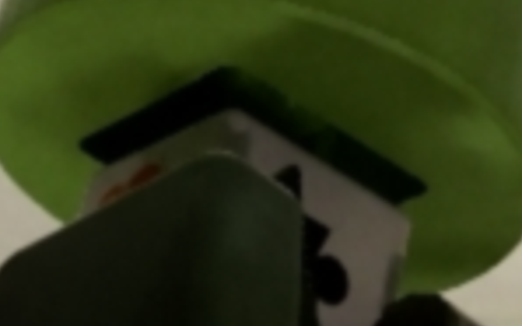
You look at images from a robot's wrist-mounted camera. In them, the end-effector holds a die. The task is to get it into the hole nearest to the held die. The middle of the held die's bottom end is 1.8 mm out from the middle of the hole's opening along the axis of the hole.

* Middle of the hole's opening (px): (249, 166)
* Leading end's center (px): (250, 190)
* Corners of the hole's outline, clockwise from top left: (70, 145), (231, 61), (435, 188), (265, 258)
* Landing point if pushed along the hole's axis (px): (255, 167)
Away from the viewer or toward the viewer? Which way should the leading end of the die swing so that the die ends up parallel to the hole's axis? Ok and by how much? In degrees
1° away
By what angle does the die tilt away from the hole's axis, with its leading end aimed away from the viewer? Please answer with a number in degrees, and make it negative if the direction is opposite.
-1
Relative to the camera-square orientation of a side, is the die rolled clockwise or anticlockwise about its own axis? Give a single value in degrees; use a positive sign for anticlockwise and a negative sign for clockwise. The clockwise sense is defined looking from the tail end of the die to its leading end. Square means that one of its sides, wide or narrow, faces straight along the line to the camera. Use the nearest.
-33
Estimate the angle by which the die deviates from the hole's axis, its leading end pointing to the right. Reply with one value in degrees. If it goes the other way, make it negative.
1
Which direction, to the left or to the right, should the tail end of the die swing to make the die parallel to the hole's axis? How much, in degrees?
1° right
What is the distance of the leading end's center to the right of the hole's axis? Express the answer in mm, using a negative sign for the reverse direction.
0
